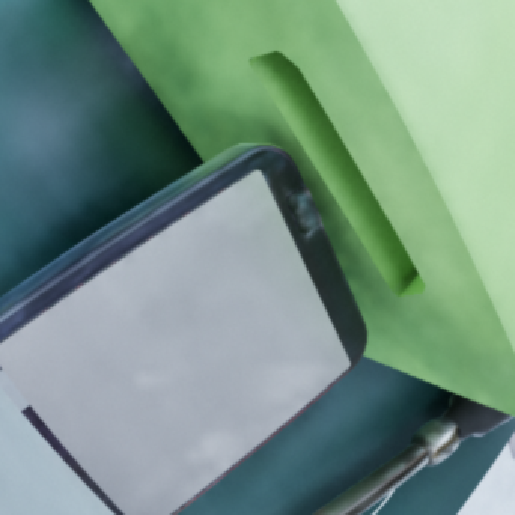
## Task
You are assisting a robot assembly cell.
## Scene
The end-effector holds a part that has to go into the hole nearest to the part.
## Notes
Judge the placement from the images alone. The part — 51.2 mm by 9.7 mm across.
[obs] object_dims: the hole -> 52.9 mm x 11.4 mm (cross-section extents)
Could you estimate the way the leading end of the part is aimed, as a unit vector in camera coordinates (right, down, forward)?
[0.74, -0.54, 0.39]

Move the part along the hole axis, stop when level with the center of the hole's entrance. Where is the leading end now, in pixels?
(341,236)

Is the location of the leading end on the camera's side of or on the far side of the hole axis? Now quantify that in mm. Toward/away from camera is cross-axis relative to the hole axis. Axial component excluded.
15.7 mm to the far side

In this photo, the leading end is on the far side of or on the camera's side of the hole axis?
Far side

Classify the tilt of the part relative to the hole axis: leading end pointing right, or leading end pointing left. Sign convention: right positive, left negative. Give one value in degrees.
8

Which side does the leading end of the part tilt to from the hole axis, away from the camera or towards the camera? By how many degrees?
4° away

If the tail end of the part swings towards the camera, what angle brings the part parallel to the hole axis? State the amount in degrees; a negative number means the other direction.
-4

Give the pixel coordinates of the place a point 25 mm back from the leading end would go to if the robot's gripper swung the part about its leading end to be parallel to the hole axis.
(233,349)

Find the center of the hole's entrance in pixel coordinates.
(349,190)

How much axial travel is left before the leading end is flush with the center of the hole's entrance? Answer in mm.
4.5 mm
